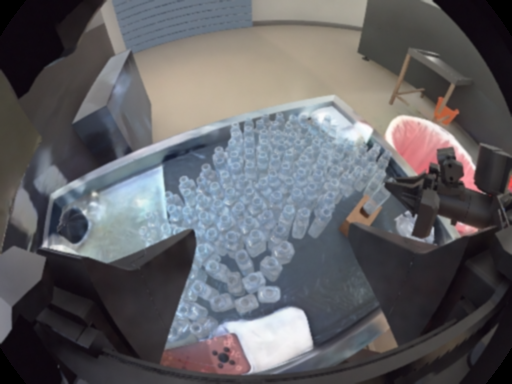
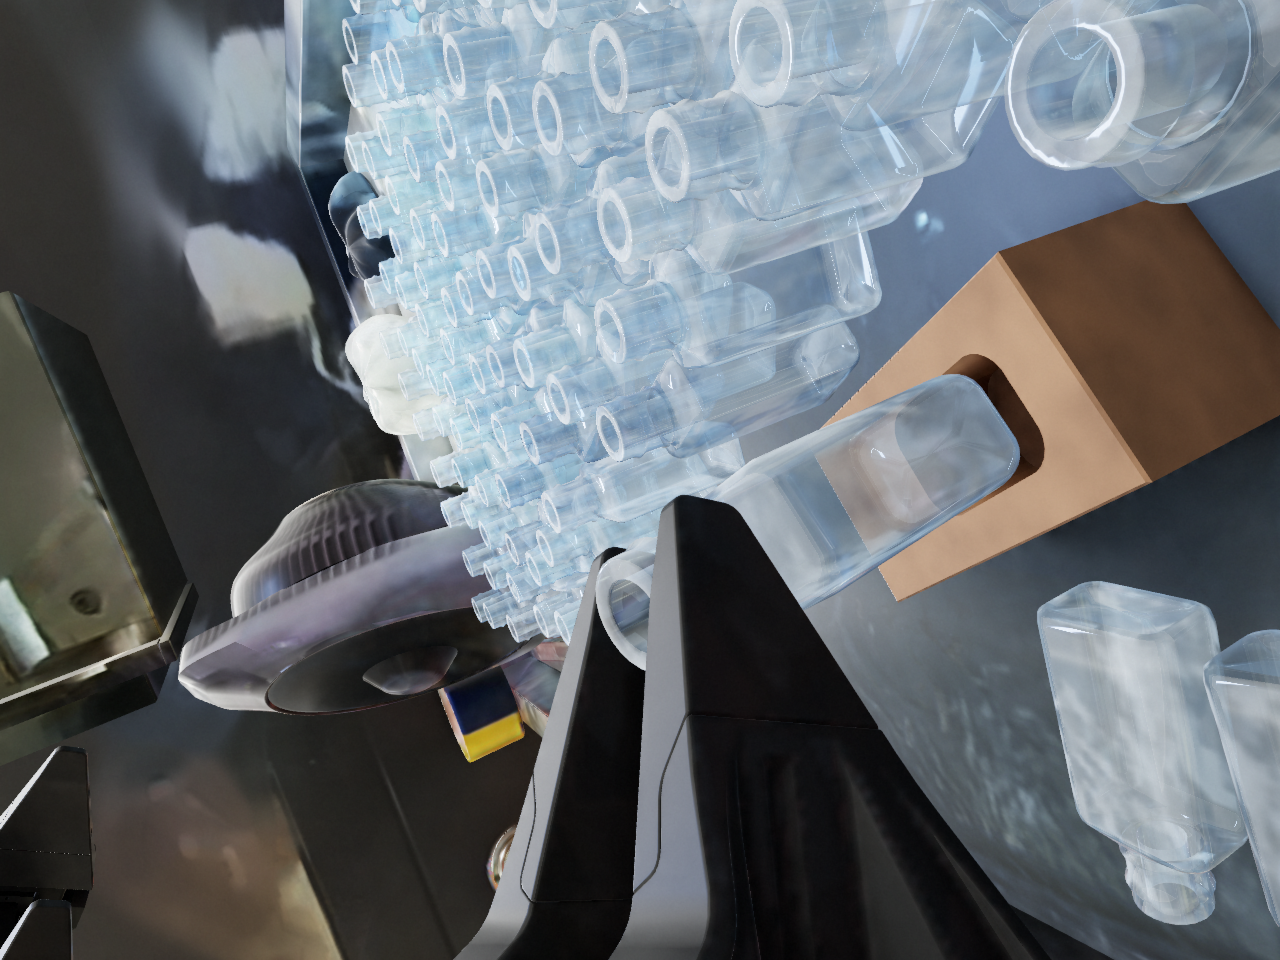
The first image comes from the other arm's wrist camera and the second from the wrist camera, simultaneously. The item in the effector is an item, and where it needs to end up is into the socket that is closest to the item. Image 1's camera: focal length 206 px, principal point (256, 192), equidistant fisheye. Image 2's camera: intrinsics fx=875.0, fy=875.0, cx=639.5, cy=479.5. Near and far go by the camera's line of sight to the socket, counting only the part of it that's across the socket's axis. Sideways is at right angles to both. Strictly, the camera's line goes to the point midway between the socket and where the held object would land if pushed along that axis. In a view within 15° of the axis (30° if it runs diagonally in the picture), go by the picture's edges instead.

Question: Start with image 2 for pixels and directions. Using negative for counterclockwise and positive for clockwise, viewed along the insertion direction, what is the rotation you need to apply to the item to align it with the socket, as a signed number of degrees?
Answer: -2°
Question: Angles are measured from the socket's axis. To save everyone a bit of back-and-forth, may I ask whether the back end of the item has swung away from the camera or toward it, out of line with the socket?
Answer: Toward
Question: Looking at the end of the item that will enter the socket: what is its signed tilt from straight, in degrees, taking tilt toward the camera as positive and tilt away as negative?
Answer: -16°
